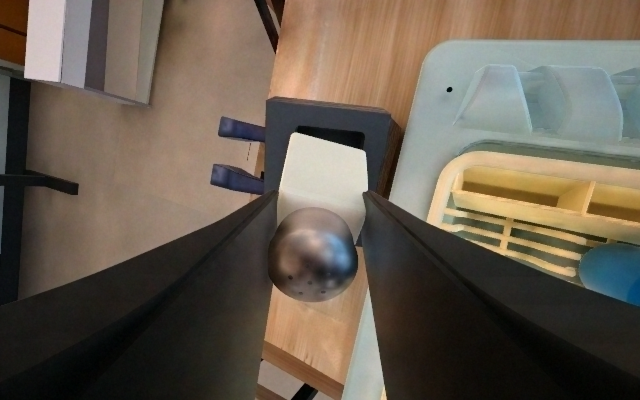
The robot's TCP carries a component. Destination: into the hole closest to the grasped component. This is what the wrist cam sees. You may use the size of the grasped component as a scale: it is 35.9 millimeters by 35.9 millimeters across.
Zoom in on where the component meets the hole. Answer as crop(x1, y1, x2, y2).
crop(180, 50, 450, 320)
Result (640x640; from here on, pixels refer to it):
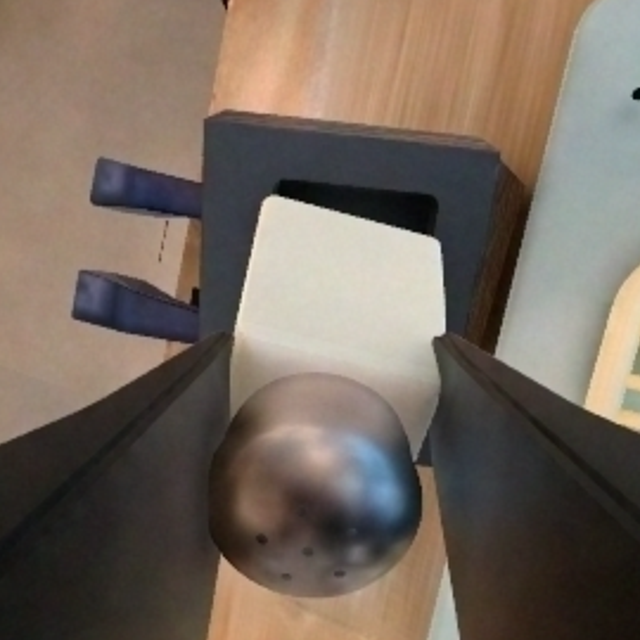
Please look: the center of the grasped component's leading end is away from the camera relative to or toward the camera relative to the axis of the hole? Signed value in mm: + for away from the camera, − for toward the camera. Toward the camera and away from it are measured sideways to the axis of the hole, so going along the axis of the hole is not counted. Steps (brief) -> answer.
Leading end at [332, 297], hole at [347, 267]
Gap along the axis ≈ 34.2 mm
Pushed straight in, it lands at [336, 253]
Its miss has a component of 13.2 px toward the camera
Scale that way ≈ 3.86 px/mm
Offset = 13.2 / 3.86 = 3.4 mm
=> -3.4
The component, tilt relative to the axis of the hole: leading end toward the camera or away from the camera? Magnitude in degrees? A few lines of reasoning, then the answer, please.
If it were straight, the component would be seen about 19° from end-on
It's seen about 21° from end-on
Its tail end leans 21 - 19 = 2° away from the camera, so its leading end points toward the camera
=> Toward, 2°
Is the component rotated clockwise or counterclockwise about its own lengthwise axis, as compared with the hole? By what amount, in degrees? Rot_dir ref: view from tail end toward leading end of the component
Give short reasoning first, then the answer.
Across its leading end, its midline runs from [247, 275] to [415, 319]
Matched to the hole, that would run from [245, 288] to [418, 306]
So it's rolled about 9° clockwise
=> Clockwise, 9°
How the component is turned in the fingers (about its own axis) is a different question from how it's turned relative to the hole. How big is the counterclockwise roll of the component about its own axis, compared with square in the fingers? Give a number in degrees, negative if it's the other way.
-14
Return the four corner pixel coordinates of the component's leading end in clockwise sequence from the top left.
[265, 190], [443, 238], [390, 392], [230, 352]
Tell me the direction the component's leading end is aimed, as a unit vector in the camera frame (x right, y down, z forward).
[0.04, -0.43, 0.90]
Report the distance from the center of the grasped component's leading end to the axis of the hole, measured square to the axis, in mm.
4.7 mm
